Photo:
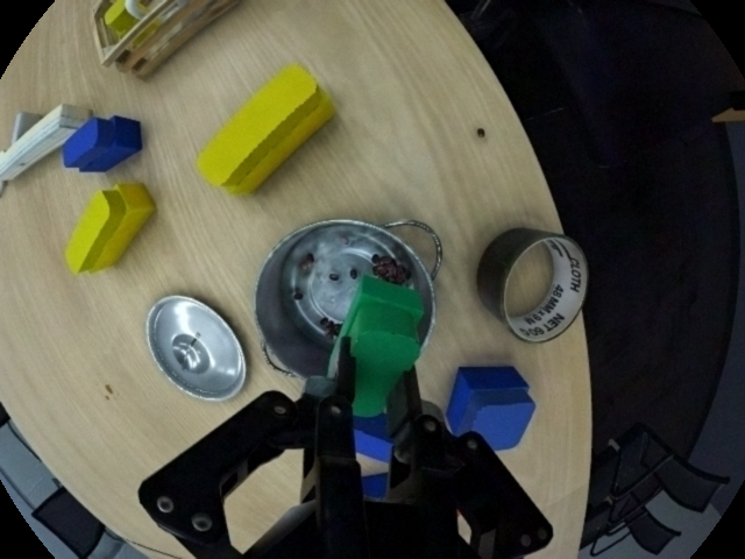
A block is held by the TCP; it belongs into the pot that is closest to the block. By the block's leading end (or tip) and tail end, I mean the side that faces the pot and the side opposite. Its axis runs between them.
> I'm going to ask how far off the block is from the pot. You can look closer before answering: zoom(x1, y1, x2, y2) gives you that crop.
zoom(220, 70, 560, 410)
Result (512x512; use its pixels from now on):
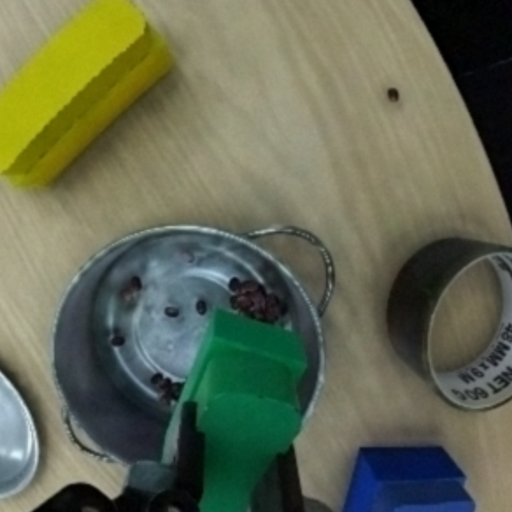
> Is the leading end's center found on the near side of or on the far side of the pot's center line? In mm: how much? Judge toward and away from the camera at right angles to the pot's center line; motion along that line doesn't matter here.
2.4 mm to the near side
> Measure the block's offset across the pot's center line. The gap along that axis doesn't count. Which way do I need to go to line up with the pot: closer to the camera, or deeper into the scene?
Deeper into the scene.
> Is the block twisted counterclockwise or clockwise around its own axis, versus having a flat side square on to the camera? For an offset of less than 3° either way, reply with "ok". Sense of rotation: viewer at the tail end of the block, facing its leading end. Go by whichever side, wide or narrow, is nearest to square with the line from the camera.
Clockwise
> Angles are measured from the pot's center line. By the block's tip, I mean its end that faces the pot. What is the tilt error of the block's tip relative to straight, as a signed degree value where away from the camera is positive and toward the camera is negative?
-14°
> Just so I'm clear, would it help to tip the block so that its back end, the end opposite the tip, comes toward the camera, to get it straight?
Yes
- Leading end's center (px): [227, 389]
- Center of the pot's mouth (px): [184, 368]
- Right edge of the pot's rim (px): [319, 377]
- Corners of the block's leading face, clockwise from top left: [215, 306], [301, 334], [237, 453], [165, 435]
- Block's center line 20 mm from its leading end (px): [227, 426]
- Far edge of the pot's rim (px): [179, 479]
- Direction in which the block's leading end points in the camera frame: [-0.01, -0.48, 0.87]
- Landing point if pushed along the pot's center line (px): [226, 366]
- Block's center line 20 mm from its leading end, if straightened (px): [228, 415]
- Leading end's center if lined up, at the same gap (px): [180, 392]
